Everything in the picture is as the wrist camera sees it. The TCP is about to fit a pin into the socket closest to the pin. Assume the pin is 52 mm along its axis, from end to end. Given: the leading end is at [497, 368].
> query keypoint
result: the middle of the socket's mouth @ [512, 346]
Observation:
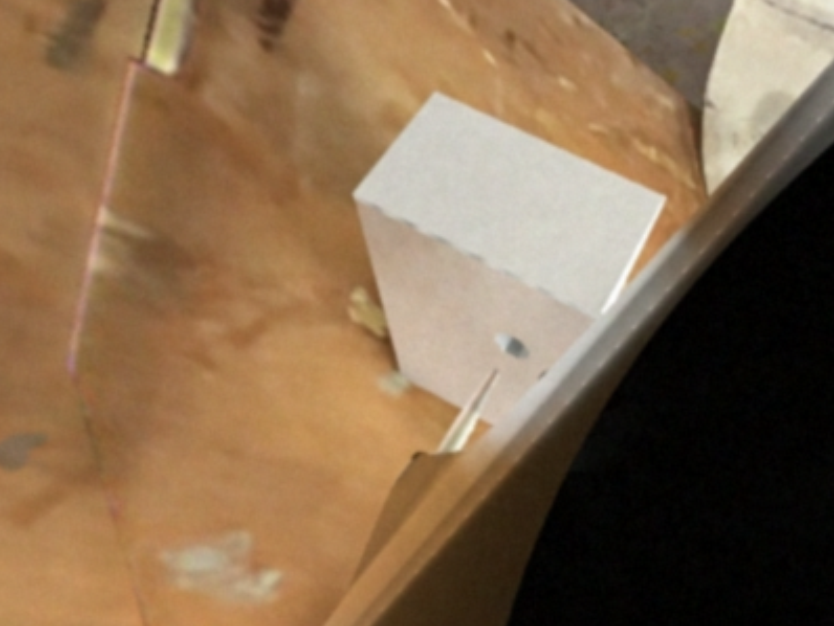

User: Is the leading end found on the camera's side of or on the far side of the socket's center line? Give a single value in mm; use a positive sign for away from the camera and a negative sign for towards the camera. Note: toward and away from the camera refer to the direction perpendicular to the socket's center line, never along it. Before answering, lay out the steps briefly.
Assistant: Leading end at [497, 368], socket at [512, 346]
Gap along the axis ≈ 7.4 mm
Pushed straight in, it lands at [512, 343]
Its miss has a component of 2.8 px towards the camera
Scale that way ≈ 1.82 px/mm
Offset = 2.8 / 1.82 = 1.5 mm
=> -1.5
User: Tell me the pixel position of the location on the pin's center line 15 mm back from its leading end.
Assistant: [465, 422]
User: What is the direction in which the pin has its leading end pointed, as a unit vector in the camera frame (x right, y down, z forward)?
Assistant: [0.47, -0.81, 0.36]
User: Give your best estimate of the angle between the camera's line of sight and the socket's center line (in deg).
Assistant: 65
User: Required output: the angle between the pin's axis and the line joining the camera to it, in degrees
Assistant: 65
